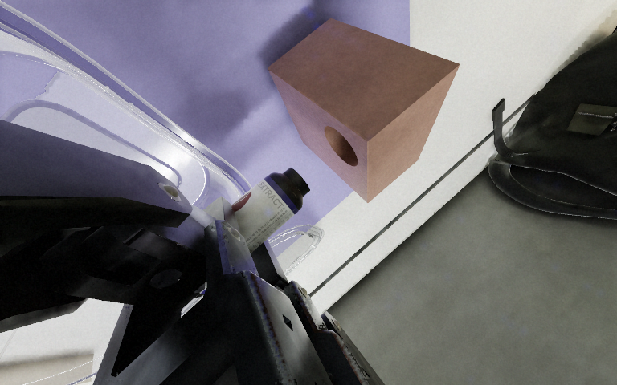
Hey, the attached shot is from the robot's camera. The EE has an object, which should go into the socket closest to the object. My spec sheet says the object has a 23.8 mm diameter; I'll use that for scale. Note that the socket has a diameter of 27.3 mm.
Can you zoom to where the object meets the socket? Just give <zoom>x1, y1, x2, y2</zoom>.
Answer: <zoom>200, 100, 370, 270</zoom>
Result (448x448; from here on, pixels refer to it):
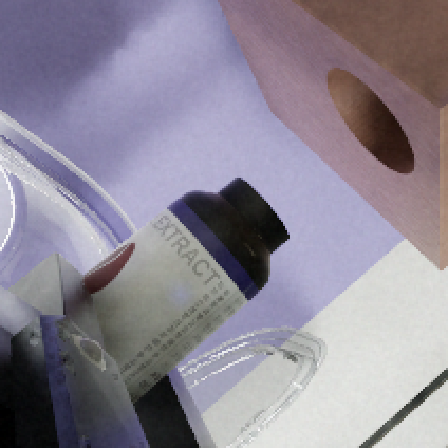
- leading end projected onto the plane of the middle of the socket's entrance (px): (373, 115)
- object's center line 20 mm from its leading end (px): (183, 275)
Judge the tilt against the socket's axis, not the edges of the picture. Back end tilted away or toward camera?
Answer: toward
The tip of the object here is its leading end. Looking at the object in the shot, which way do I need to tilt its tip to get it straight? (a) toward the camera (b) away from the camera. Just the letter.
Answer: a
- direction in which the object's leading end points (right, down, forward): [0.74, -0.65, 0.17]
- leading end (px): (262, 208)
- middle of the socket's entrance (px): (368, 123)
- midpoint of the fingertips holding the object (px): (78, 347)
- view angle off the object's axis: 79°
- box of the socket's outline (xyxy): [326, 68, 414, 173]
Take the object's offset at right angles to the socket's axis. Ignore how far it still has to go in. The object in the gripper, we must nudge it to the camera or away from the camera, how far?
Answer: Away from the camera, 5.2 mm.
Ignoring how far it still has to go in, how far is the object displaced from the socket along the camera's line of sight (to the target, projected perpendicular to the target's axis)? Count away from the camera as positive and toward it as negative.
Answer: -5.2 mm
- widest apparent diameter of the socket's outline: 130 px
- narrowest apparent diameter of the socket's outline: 43 px
